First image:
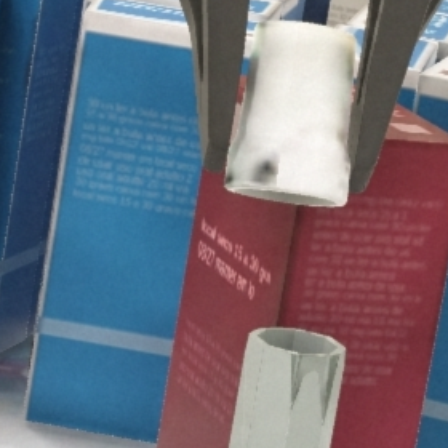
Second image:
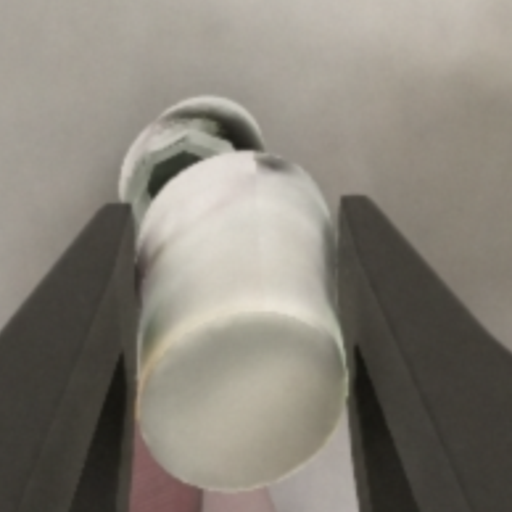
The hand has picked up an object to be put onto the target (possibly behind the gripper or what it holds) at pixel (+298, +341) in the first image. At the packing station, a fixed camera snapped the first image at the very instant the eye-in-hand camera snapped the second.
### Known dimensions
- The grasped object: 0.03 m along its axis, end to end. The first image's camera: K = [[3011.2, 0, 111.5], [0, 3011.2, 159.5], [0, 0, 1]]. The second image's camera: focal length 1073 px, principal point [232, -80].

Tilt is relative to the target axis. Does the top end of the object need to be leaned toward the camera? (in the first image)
Yes
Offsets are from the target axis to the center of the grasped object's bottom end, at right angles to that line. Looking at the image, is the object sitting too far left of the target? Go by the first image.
Yes
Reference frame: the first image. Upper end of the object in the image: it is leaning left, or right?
left
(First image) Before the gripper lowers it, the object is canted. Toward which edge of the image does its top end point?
Left
